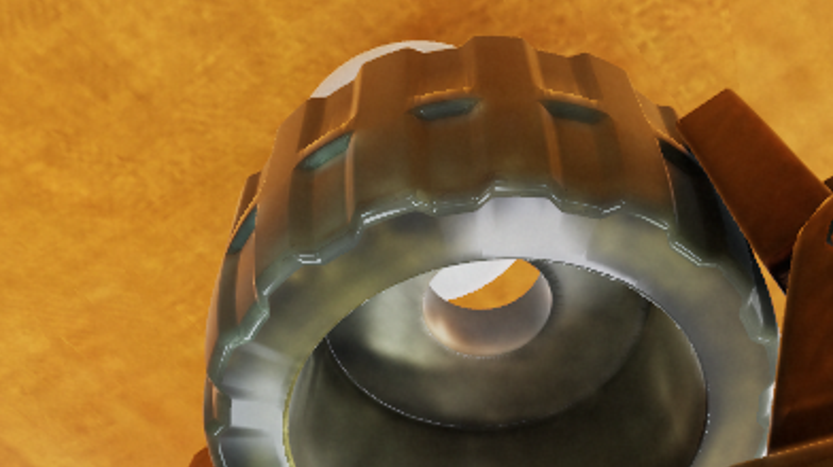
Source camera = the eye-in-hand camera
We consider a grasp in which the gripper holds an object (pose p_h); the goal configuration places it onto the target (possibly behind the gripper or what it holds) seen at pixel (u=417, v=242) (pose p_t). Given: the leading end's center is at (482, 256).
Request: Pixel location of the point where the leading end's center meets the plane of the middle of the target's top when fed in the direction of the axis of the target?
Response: (482, 253)
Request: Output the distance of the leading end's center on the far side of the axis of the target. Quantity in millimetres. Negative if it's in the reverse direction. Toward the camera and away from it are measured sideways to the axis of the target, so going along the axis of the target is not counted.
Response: +1.9
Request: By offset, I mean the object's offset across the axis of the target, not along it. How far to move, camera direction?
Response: 1.9 mm toward the camera.
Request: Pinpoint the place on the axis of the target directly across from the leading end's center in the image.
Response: (417, 246)
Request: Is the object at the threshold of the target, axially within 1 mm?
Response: Yes
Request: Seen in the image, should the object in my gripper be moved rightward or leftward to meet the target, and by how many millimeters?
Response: Leftward, 8.1 mm
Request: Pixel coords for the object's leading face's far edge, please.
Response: (483, 433)
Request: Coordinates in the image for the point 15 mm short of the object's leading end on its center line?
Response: (490, 335)
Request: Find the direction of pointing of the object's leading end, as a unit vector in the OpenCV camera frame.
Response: [-0.08, -0.48, 0.87]
